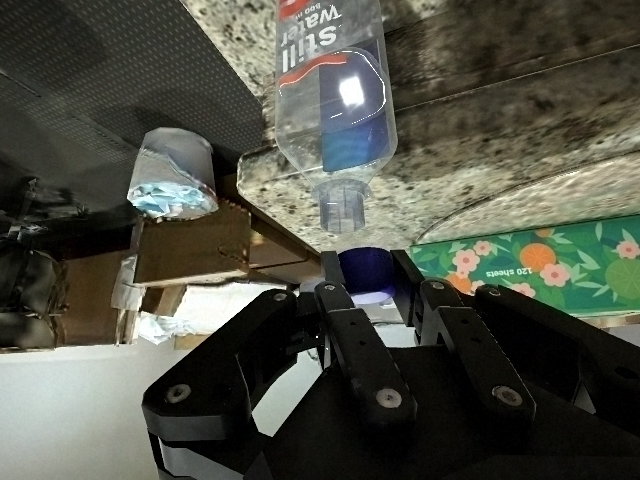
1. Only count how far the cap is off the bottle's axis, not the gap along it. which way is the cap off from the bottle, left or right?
right
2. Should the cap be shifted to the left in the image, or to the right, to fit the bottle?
It should be shifted to the left.
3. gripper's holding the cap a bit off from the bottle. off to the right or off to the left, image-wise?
to the right
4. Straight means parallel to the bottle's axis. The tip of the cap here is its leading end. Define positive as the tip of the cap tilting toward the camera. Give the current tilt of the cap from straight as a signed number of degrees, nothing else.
-6
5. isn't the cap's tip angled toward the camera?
no
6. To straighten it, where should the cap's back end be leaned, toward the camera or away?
It should be leaned away from the camera.
